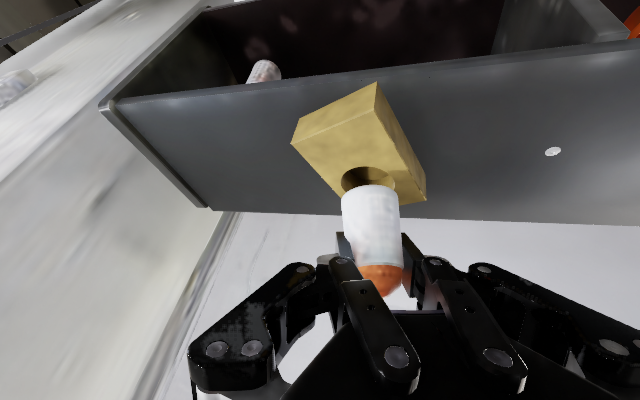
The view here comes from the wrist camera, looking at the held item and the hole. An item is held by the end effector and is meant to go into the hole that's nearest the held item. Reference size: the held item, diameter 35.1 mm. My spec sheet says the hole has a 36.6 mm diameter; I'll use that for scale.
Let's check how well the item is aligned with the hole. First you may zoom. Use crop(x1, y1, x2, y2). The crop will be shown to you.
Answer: crop(300, 130, 490, 320)
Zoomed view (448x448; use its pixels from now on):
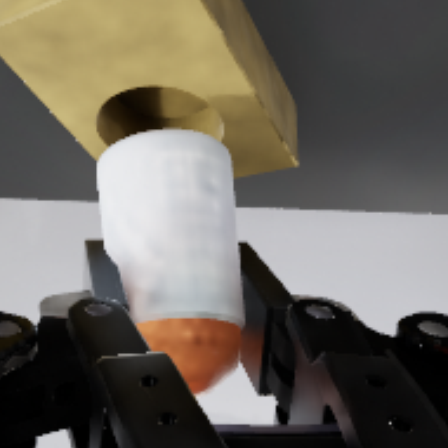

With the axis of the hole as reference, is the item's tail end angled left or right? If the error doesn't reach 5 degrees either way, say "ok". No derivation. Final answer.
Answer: right

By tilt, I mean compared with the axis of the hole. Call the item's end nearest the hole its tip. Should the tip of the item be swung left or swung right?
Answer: It should be swung right.

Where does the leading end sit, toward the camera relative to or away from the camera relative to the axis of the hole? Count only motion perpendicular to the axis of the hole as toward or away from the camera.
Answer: toward

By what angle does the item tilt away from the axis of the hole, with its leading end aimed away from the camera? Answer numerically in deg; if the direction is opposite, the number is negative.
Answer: -8.0

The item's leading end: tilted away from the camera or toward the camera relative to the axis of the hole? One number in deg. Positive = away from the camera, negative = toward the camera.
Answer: -8.0

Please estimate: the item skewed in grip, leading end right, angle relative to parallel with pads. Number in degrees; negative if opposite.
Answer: 0.0

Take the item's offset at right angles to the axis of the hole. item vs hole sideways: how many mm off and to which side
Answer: 1.9 mm, right

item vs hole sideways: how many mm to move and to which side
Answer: 1.9 mm, left
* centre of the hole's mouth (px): (158, 129)
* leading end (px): (162, 158)
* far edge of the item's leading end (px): (157, 186)
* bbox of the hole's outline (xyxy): [95, 86, 223, 166]
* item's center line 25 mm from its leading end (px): (170, 247)
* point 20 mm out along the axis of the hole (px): (151, 186)
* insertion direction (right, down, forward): [0.19, -0.81, 0.56]
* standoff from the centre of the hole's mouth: 1.54 cm
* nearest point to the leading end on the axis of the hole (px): (153, 172)
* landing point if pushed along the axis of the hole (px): (166, 114)
